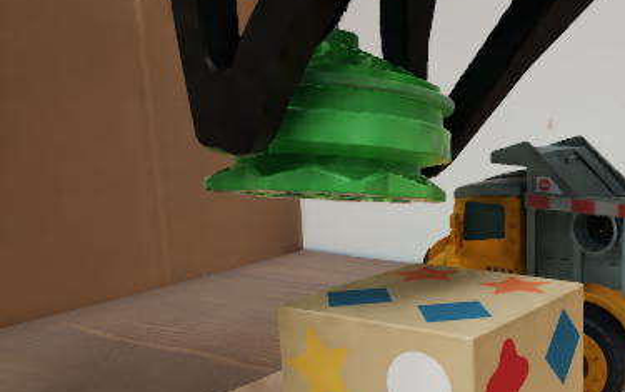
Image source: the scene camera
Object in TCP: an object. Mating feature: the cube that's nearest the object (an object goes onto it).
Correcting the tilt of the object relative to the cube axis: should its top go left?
Yes
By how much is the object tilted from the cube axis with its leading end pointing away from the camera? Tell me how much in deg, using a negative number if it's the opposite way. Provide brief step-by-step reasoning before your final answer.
If it were straight, the object would be seen about 83° from end-on
It's seen about 92° from end-on
Its top leans 92 - 83 = 9° away from the camera, so its leading end points toward the camera
Answer: -9
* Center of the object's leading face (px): [329, 197]
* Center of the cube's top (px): [438, 290]
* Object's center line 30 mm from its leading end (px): [333, 55]
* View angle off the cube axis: 76°
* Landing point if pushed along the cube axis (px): [334, 298]
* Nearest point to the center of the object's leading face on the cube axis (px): [436, 193]
